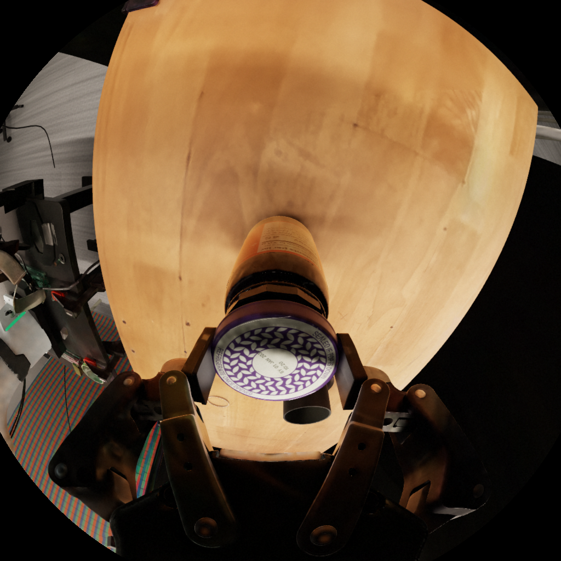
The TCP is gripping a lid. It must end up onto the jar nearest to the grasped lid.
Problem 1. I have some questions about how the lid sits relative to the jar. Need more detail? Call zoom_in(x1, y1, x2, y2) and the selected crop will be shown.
zoom_in(160, 220, 370, 430)
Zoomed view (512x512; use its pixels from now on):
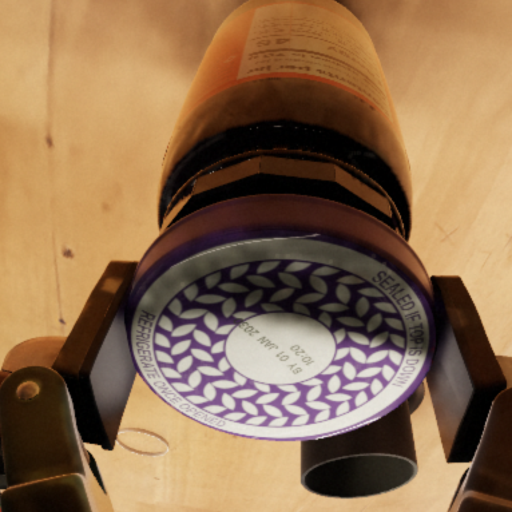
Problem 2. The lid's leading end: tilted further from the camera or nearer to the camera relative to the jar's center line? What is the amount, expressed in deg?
6 degrees further
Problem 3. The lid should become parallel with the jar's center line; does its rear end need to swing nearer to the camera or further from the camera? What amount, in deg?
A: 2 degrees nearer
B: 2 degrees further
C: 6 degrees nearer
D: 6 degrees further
D
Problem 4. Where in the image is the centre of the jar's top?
(281, 278)
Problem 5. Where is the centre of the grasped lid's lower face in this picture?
(281, 323)
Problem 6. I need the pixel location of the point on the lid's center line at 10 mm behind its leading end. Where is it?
(280, 356)
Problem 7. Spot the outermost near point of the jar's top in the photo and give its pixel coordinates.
(286, 173)
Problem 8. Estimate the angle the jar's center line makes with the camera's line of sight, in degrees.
45
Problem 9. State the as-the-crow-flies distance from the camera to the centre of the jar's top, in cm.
12.8 cm
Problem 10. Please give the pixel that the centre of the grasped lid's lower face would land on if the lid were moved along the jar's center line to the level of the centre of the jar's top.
(283, 281)
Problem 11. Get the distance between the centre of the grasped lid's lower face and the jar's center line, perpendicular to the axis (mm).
1
